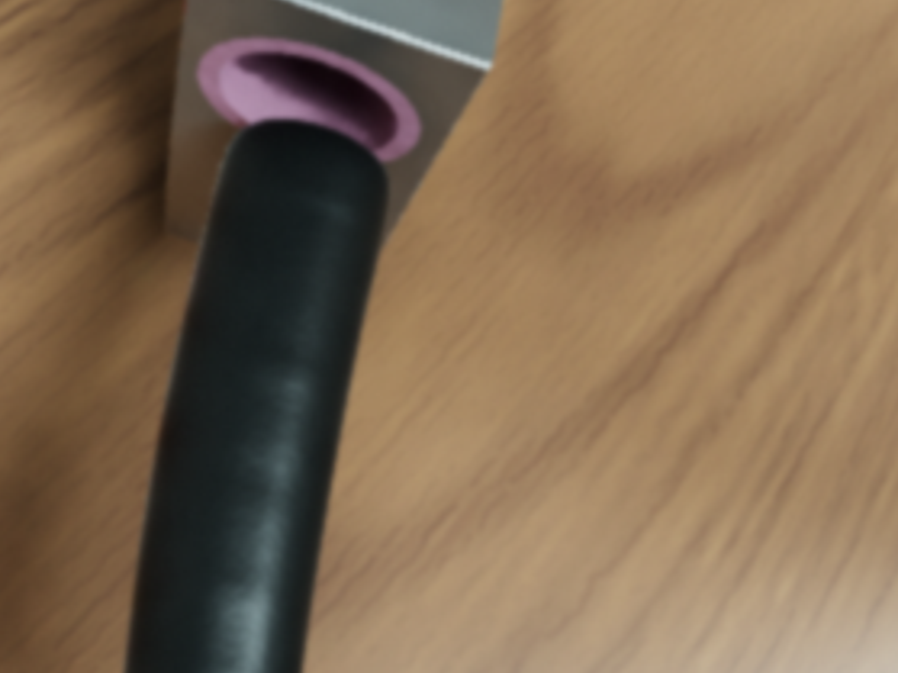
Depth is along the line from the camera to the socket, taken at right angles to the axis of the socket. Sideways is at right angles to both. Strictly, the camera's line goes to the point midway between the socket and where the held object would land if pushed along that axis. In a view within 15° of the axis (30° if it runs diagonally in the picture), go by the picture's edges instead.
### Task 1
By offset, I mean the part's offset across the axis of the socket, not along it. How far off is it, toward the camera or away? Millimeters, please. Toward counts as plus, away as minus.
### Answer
-2.9 mm
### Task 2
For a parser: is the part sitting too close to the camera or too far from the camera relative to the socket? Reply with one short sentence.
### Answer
It is too far from the camera.
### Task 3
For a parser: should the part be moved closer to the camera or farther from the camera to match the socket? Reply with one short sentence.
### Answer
It should be moved closer to the camera.
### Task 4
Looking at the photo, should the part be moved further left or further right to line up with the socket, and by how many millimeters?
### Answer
Further left, 2.3 mm
